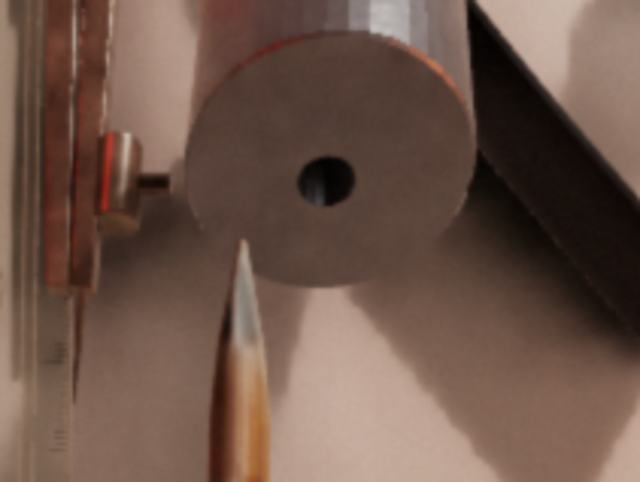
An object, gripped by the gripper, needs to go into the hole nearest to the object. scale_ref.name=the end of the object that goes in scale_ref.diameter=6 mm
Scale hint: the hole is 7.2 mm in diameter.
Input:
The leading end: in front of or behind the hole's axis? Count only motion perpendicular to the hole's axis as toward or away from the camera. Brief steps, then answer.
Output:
Leading end at (242, 241), hole at (326, 182)
Gap along the axis ≈ 15.1 mm
Pushed straight in, it lands at (248, 148)
Its miss has a component of 33.3 px toward the viewer
Scale that way ≈ 7.24 px/mm
Offset = 33.3 / 7.24 = 4.6 mm
Answer: in front

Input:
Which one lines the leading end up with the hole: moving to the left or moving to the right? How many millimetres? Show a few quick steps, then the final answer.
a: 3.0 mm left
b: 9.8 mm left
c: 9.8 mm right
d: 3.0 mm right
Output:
Leading end at (242, 241), hole at (326, 182)
Gap along the axis ≈ 15.1 mm
Pushed straight in, it lands at (248, 148)
Its miss has a component of 79.2 px to the left
Scale that way ≈ 8.11 px/mm
Offset = 79.2 / 8.11 = 9.8 mm
Answer: c

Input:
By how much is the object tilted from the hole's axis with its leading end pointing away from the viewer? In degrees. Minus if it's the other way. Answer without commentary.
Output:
-26
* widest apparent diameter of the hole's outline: 58 px
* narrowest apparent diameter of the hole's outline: 49 px
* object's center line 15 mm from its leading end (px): (239, 374)
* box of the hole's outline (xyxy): [297, 156, 355, 206]
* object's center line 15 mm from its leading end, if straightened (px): (234, 345)
